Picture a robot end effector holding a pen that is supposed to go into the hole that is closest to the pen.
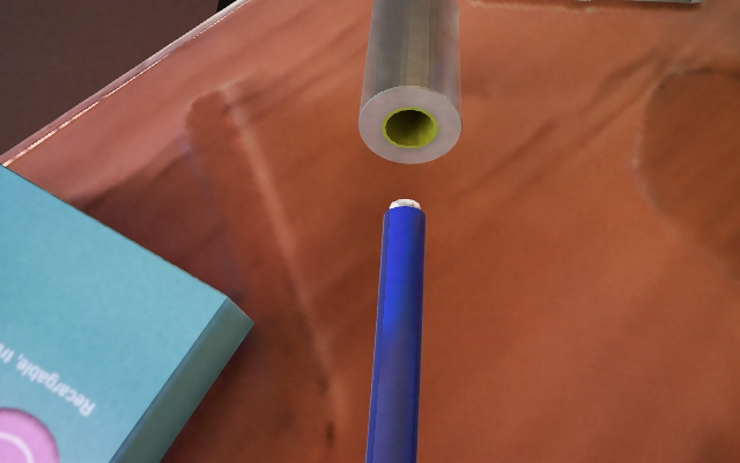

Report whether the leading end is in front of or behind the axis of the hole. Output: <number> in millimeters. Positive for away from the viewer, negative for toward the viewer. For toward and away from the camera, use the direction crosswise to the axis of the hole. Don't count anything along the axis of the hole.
-7.7
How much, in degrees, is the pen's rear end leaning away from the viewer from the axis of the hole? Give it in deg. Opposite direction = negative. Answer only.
10
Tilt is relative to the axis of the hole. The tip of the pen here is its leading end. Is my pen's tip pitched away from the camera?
No.
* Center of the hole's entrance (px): (409,128)
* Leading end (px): (405,206)
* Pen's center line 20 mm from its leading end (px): (400,290)
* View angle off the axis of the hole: 43°
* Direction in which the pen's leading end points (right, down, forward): [0.08, -0.89, 0.45]
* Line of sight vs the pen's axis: 61°
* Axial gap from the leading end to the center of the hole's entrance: 33.2 mm
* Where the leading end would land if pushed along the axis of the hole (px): (410,106)
